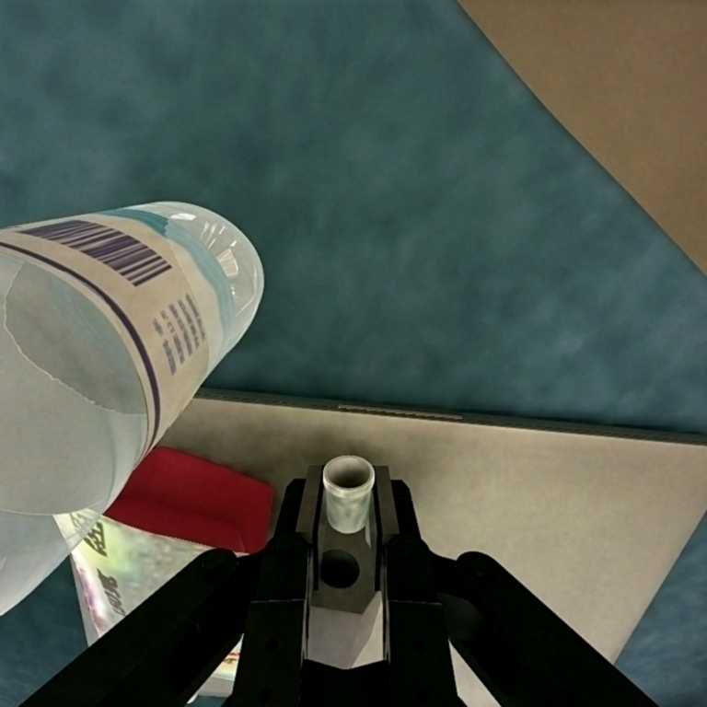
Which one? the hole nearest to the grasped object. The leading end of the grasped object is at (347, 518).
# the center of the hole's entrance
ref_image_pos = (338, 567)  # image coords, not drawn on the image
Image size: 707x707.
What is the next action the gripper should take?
Tilt the grasped object's tail end 8° right and 4° to the far side, pivoting on its leading end. Then guide it straight in.
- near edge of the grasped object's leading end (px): (344, 535)
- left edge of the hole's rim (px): (316, 562)
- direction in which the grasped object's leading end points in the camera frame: [-0.02, 0.89, 0.45]
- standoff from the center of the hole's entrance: 25.2 mm
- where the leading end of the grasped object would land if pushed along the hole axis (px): (336, 567)
